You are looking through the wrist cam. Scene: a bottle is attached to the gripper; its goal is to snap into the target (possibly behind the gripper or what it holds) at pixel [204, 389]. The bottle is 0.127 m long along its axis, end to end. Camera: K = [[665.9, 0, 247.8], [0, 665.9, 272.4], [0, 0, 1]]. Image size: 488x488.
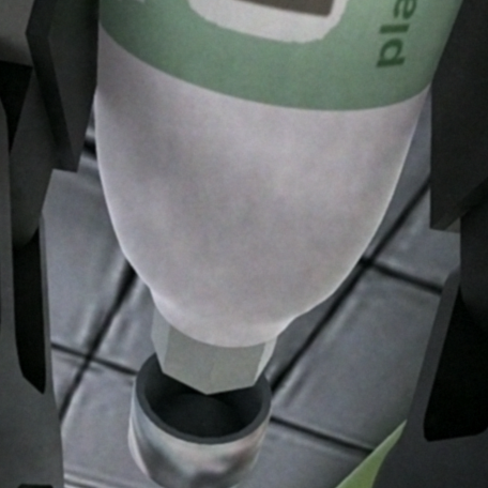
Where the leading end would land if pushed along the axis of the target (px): [202, 397]
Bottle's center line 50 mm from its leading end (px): [268, 58]

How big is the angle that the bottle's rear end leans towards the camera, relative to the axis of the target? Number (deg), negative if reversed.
4

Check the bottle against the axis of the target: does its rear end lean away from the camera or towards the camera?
Towards

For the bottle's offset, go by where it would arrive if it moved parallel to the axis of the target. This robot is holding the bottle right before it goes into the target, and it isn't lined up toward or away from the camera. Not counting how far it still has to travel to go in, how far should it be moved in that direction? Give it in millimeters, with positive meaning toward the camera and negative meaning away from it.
-2.0 mm

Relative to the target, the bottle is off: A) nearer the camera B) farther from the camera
A
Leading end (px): [211, 346]

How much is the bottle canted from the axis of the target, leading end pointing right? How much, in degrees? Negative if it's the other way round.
-1
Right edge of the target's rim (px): [264, 399]
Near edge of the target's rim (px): [196, 437]
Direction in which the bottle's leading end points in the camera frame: [-0.17, 0.74, 0.65]
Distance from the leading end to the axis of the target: 2.0 mm
